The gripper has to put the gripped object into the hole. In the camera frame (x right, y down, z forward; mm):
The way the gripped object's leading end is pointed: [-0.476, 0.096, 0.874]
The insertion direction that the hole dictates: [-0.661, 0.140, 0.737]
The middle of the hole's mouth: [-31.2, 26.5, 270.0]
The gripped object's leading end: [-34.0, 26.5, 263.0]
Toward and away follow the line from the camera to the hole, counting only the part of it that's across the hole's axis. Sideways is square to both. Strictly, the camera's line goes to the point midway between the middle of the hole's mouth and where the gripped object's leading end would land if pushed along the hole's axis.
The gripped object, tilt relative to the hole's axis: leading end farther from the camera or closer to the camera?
Farther
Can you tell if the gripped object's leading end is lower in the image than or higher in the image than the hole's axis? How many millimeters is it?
0 mm
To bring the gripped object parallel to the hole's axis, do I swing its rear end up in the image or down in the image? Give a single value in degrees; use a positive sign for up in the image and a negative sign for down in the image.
2
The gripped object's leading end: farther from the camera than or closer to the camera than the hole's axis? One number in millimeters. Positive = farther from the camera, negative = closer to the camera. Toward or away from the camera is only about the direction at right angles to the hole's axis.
-7
